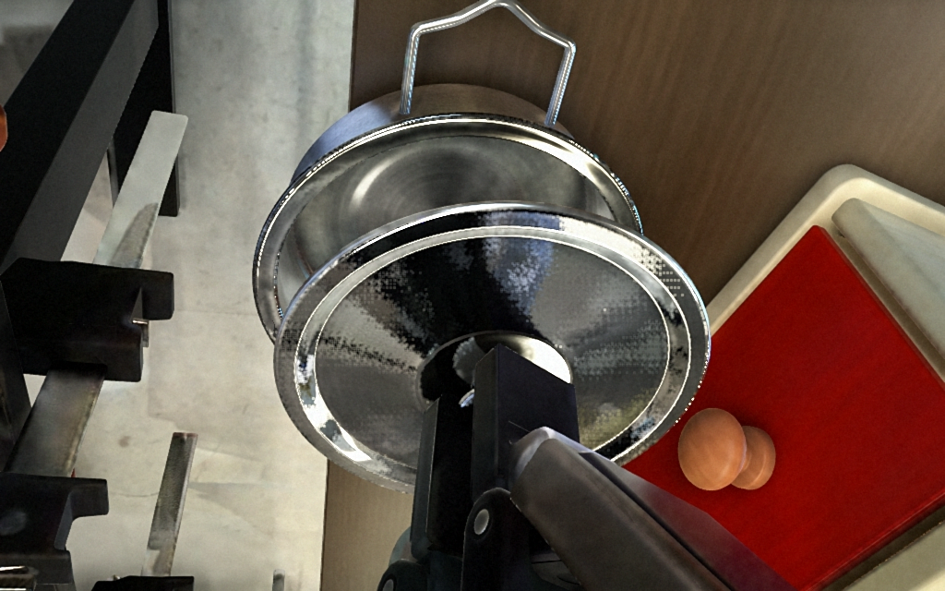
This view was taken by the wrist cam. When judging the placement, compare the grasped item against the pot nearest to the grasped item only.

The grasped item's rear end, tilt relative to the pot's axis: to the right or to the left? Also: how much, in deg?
Left, 5°

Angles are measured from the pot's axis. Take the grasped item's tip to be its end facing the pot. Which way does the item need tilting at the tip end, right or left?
Left

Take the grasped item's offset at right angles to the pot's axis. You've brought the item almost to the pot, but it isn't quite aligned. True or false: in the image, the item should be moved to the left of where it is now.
True
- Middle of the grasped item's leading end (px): [492, 373]
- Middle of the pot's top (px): [453, 291]
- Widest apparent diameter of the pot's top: 396 px
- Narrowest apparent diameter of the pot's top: 297 px
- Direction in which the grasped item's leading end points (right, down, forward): [-0.05, -0.67, 0.74]
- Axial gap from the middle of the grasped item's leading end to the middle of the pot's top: 29.6 mm
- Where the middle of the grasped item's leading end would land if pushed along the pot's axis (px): [475, 288]
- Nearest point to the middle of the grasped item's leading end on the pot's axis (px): [468, 377]
